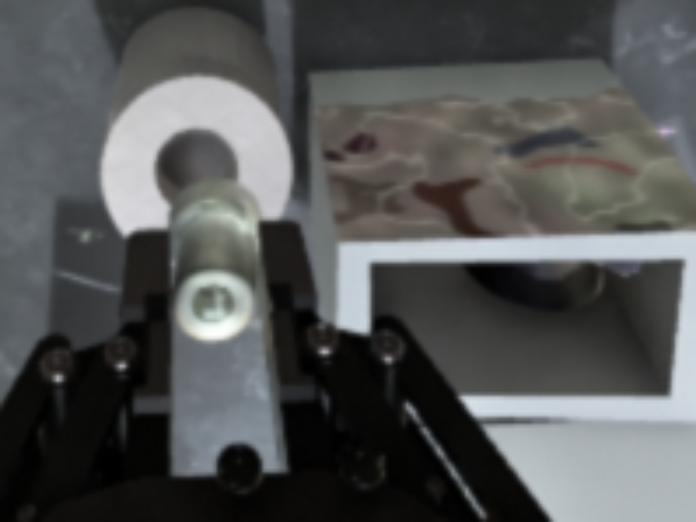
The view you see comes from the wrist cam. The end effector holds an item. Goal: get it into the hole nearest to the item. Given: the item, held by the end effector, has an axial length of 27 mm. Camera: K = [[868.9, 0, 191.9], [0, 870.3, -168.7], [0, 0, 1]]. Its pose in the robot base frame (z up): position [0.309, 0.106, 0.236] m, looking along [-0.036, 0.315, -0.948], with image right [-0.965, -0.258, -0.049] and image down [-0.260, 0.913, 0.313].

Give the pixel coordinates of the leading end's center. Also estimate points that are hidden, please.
(215, 219)
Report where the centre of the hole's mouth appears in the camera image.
(197, 171)
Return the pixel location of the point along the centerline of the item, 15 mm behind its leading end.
(220, 268)
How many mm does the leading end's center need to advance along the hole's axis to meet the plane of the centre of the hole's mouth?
36.2 mm
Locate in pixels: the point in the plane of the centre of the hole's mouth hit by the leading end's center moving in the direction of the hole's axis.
(205, 159)
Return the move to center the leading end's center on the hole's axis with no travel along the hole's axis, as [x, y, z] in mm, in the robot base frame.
[1.3, 3.4, 1.2]
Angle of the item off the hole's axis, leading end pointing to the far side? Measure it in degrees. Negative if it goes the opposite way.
-13.0
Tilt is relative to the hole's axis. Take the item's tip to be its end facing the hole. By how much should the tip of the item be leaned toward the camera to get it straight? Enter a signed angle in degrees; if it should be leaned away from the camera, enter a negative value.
-13.0°
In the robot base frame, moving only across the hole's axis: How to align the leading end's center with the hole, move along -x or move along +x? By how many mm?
+x, 1.3 mm
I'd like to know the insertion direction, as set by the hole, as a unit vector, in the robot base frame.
[0.00, 0.35, -0.94]
